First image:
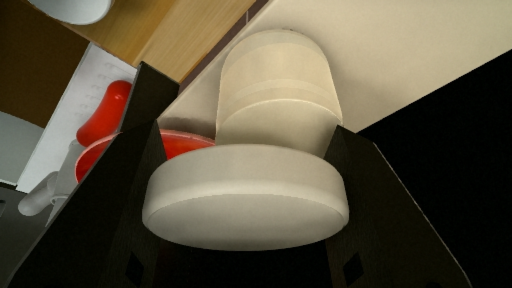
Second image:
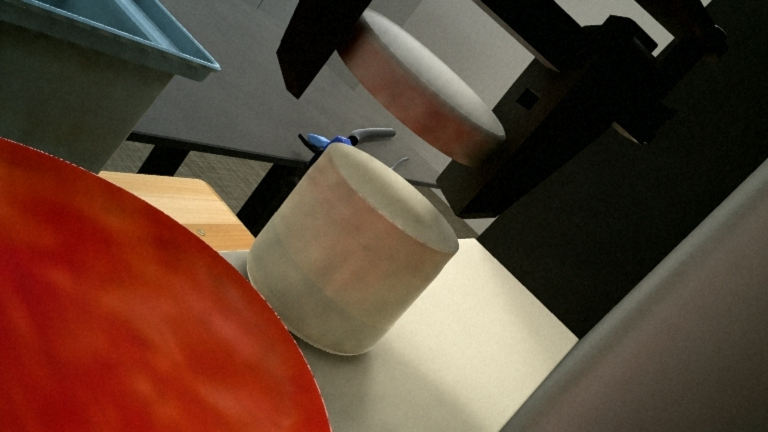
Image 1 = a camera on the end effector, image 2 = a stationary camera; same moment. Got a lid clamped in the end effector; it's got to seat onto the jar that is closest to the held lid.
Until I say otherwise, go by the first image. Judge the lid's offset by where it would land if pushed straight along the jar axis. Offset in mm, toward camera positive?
7.3 mm
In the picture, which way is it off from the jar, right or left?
left
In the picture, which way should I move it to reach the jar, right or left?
right
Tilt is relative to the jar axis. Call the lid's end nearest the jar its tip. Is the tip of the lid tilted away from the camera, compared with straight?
No
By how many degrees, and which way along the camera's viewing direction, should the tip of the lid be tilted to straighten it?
6° away from the camera
